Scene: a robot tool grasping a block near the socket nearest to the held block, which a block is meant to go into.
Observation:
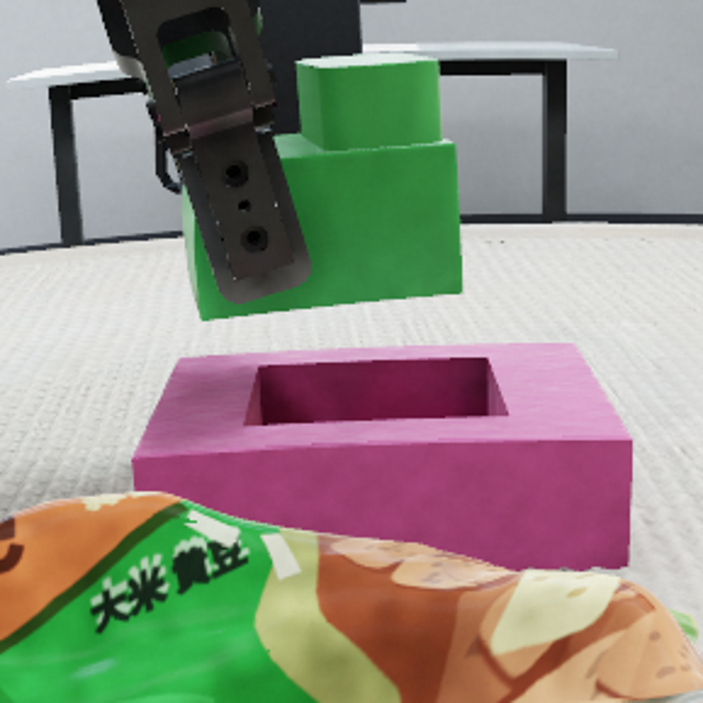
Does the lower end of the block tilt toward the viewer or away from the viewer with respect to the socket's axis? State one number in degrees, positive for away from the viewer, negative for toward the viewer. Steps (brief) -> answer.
If it were straight, the block would be seen about 80° from end-on
It's seen about 79° from end-on
Its top leans 80 - 79 = 1° toward the viewer, so its lower end points away from the viewer
So: 1

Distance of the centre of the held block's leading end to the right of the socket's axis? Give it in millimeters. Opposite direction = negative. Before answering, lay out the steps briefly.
Lower end at (317,283), socket at (374,388)
Gap along the axis ≈ 29.3 mm
Pushed straight in, it lands at (322,391)
Its miss has a component of 52.7 px to the left
Scale that way ≈ 3.83 px/mm
Offset = 52.7 / 3.83 = 13.8 mm
So: -13.8

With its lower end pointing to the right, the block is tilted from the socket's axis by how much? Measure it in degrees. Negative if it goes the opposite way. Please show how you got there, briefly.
Lower end at (317,283)
50 mm back along its center line: (301,93)
If it were straight, that would be at (309,93)
The difference has a component of 7.3 px to the left
At about 4.09 px/mm, that's 7.3 / 4.09 = 1.8 mm
Its top leans asin(1.8 / 50) = 2° that way, so its lower end points to the right
So: 2

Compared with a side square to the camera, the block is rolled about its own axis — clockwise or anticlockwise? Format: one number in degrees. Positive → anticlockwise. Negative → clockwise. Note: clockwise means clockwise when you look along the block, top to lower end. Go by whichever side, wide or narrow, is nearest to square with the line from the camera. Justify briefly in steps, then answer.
Across its lower end, its midline runs from (194,298) to (438,271)
Square to the camera, that would run from (194,295) to (440,274)
So it's rolled about 6° anticlockwise
So: 6

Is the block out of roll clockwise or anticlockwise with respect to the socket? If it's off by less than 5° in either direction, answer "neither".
Anticlockwise

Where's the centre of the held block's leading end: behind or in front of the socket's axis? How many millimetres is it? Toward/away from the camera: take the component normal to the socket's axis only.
Unclear from this view: probably between 7.0 mm in front and 4.0 mm behind. A closer look or another angle would help.
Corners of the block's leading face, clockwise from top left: (188,278), (415,253), (464,293), (200,322)
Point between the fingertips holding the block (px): (254,261)
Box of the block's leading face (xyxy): [188, 253, 464, 322]
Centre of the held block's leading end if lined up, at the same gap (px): (371,280)
